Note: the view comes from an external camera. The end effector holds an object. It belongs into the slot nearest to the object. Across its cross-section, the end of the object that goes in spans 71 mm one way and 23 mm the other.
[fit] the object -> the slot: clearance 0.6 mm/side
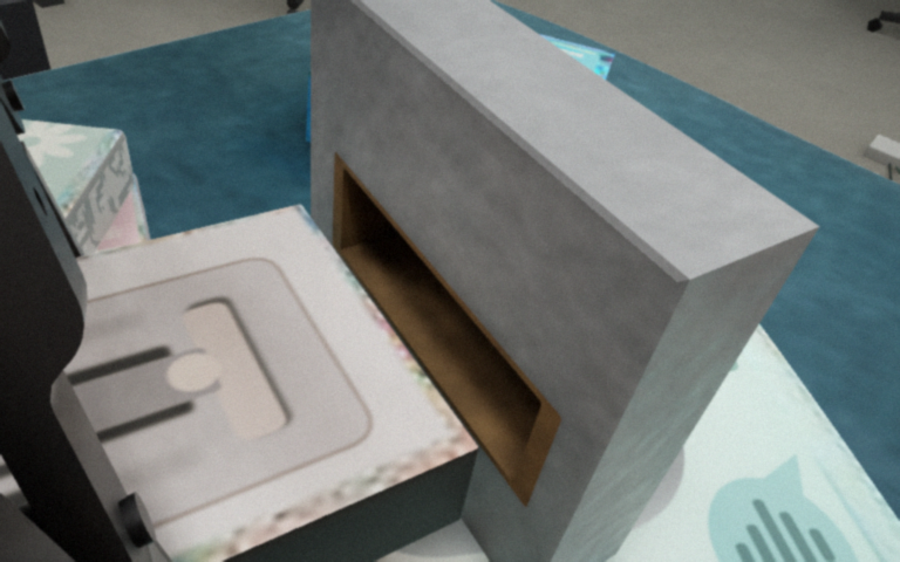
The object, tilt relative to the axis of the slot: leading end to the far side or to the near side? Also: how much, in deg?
1° to the near side

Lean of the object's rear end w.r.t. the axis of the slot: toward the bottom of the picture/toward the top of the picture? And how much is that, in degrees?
0°

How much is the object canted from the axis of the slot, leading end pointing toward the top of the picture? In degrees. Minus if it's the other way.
0

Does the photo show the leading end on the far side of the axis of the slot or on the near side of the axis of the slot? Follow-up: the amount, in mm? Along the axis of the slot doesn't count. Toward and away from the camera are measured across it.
3.5 mm to the far side

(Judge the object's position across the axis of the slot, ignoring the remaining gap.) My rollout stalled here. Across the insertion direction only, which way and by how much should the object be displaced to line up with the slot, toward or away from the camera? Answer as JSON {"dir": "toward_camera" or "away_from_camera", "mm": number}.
{"dir": "toward_camera", "mm": 3.5}

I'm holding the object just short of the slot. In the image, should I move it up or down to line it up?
up

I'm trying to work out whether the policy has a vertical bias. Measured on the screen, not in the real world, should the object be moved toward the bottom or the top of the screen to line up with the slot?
Top

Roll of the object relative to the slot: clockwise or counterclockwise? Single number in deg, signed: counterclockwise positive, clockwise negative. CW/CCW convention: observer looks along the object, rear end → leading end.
0

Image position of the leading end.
(374,346)

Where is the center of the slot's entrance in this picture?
(420,311)

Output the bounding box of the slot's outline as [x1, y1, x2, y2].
[340, 167, 542, 483]

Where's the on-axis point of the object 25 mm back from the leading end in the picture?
(253,391)

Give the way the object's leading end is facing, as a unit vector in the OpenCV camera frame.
[0.84, -0.29, 0.46]

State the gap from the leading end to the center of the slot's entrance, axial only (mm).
10.5

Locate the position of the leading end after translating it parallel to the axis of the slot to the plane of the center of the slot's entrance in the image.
(419,330)
